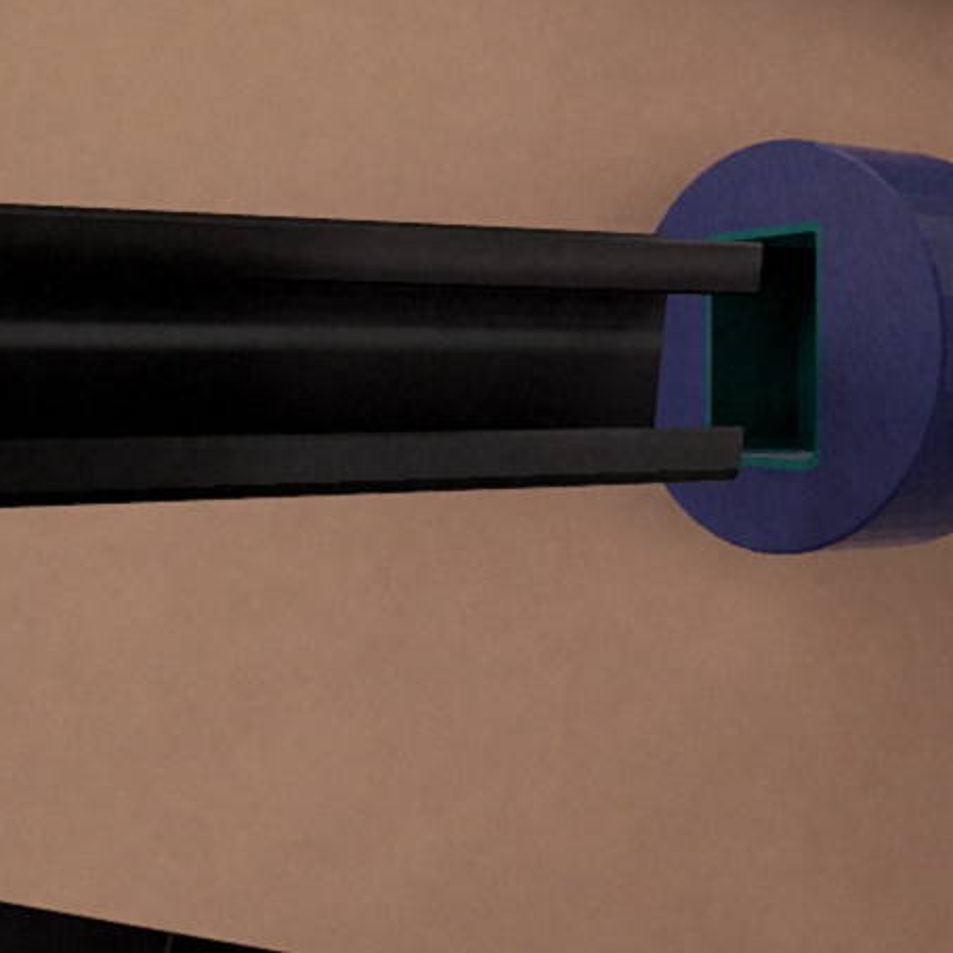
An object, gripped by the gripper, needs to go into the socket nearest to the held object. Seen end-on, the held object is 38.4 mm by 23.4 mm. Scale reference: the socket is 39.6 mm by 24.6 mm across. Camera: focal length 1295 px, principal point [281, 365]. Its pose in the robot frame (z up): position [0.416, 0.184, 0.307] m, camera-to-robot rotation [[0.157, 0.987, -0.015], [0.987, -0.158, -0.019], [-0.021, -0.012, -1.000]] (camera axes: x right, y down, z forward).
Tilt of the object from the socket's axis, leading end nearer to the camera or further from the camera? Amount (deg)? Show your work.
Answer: If it were straight, the object would be seen about 46° from end-on
It's seen about 51° from end-on
Its rear end leans 51 - 46 = 5° further from the camera, so its leading end points nearer to the camera
Answer: 5° nearer
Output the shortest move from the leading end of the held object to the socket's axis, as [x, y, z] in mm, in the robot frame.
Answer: [-2.6, -4.3, -9.2]
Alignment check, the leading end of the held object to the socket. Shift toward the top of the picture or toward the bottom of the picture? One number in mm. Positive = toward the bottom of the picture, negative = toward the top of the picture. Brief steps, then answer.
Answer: Leading end at [701, 355], socket at [760, 347]
Gap along the axis ≈ 23.7 mm
Pushed straight in, it lands at [806, 356]
Its miss has a component of 8.7 px toward the bottom of the picture
Scale that way ≈ 5.67 px/mm
Offset = 8.7 / 5.67 = 1.5 mm
Answer: -1.5
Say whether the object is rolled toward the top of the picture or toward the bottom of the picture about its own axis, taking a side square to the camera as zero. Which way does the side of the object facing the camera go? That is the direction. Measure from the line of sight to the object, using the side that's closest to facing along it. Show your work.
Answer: Across its leading end, its midline runs from [690, 468] to [713, 238]
Square to the camera, that would run from [700, 471] to [702, 238]
So it's rolled about 8° toward the bottom of the picture
Answer: down
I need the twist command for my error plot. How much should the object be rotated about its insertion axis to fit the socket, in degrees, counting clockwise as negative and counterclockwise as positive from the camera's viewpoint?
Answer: 9°
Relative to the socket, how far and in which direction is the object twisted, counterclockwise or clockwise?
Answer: It's twisted 9° clockwise.
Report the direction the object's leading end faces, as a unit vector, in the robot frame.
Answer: [0.14, 0.91, -0.38]
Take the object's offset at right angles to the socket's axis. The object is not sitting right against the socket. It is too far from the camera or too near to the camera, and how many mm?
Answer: Too near to the camera, by 10.3 mm.
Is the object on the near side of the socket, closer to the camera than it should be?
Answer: Yes
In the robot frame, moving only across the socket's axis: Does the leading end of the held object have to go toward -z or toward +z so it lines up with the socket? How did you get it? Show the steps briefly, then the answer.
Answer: Move toward the bottom of the picture ≈ -1.5 mm, along [0.98, -0.18, -0.03]
Move further from the camera ≈ 10.3 mm, along [-0.11, -0.44, -0.89]
z: -1.5 × -0.03 + 10.3 × -0.89 = -9.1 mm
Answer: -z
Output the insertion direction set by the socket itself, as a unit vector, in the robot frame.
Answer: [0.15, 0.88, -0.45]
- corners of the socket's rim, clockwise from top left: [711, 243], [816, 230], [815, 461], [710, 453]
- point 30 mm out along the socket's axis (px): [629, 344]
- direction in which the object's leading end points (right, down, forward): [0.93, 0.00, 0.36]
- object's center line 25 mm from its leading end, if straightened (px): [580, 352]
